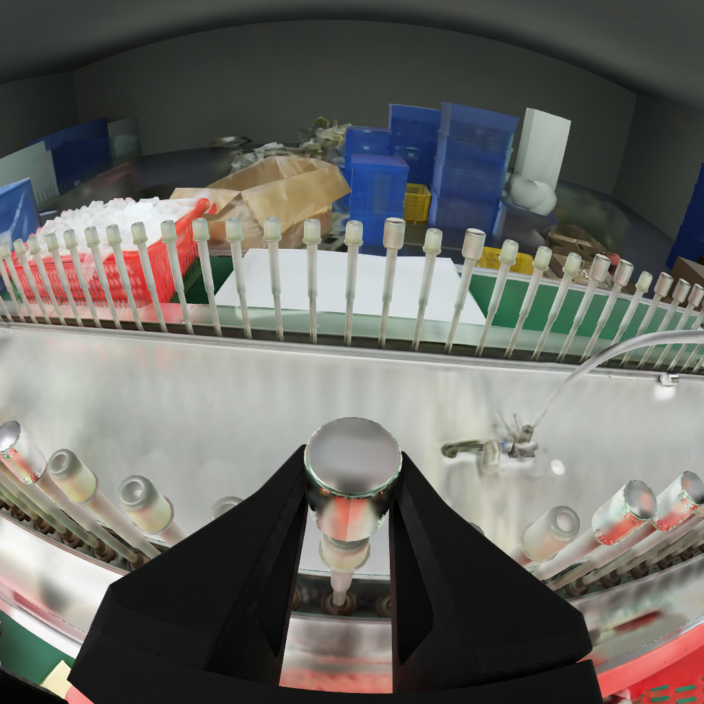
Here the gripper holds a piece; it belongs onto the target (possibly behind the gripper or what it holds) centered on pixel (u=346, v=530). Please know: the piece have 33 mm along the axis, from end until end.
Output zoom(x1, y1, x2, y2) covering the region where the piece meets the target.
zoom(260, 420, 450, 610)
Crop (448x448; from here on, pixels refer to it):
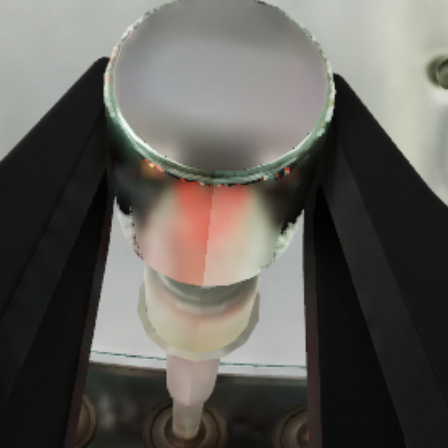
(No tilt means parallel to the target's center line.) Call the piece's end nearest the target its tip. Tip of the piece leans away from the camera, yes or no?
No
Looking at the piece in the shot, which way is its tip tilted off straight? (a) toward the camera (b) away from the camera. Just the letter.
a
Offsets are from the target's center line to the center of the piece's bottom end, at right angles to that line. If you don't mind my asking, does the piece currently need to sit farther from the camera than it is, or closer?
farther
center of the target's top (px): [203, 260]
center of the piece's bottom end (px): [208, 202]
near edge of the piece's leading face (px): [198, 286]
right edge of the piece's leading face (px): [300, 210]
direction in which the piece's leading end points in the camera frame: [-0.05, 0.76, 0.64]
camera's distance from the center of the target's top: 15.0 cm
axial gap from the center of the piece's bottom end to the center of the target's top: 31 mm
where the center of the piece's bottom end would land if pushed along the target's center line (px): [200, 272]
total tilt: 2 degrees
